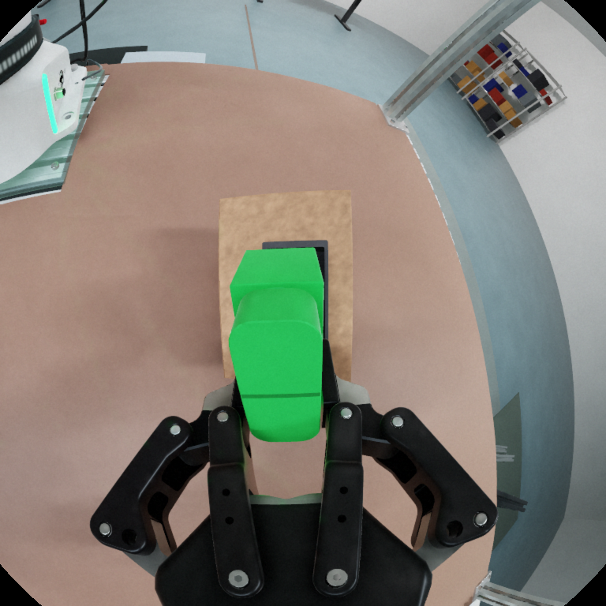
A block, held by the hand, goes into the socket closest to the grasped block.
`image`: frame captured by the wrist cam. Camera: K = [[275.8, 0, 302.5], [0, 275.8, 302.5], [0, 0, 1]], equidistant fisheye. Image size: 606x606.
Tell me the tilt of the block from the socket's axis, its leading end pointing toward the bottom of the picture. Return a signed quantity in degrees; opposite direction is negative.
-24
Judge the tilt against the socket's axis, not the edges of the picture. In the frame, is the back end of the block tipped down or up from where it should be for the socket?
down
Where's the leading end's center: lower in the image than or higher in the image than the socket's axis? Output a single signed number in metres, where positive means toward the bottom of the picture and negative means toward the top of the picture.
0.000
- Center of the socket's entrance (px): (295, 303)
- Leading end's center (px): (283, 309)
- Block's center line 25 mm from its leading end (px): (282, 339)
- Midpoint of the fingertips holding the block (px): (285, 352)
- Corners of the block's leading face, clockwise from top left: (245, 250), (315, 247), (315, 356), (259, 358)
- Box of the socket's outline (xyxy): [265, 246, 324, 357]
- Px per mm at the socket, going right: 1.6
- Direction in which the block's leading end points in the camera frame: [-0.04, -0.49, 0.87]
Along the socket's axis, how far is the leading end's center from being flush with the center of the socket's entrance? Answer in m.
Can't tell exactly from nearly end-on: about 0.028 to 0.046 m. A look from the side would settle it.
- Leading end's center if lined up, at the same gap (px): (283, 309)
